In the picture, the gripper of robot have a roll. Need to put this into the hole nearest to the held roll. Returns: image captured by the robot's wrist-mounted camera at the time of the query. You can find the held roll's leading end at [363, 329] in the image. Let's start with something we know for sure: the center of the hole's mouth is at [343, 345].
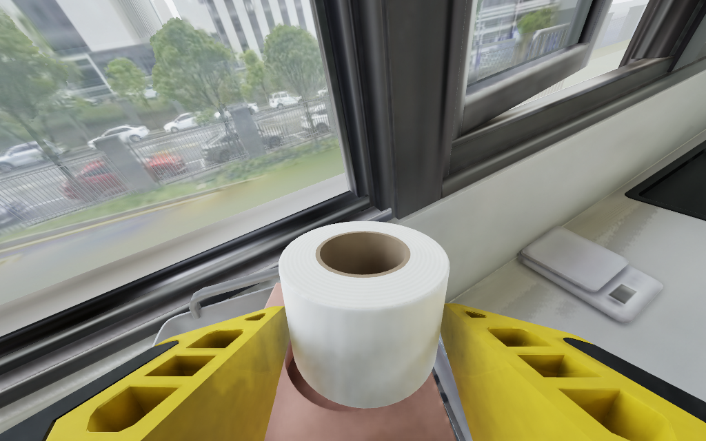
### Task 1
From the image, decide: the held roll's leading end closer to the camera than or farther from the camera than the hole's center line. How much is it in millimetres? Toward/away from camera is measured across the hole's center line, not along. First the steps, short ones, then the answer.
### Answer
Leading end at [363, 329], hole at [343, 345]
Gap along the axis ≈ 28.1 mm
Pushed straight in, it lands at [357, 370]
Its miss has a component of 23.0 px closer to the camera
Scale that way ≈ 1.73 px/mm
Offset = 23.0 / 1.73 = 13.3 mm
Answer: closer, 13.3 mm
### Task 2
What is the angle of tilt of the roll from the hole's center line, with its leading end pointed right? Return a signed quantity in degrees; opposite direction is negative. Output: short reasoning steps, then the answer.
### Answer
Leading end at [363, 329]
30 mm back along its center line: [362, 275]
If it were straight, that would be at [371, 276]
The difference has a component of 9.0 px left
At about 2.42 px/mm, that's 9.0 / 2.42 = 3.7 mm
Its tail end leans asin(3.7 / 30) = 7° that way, so its leading end points right
Answer: 7
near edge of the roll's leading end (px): [356, 409]
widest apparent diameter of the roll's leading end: 144 px
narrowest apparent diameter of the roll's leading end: 123 px
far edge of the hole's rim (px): [350, 304]
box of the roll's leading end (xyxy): [292, 286, 436, 409]
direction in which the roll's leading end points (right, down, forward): [0.03, 0.93, 0.36]
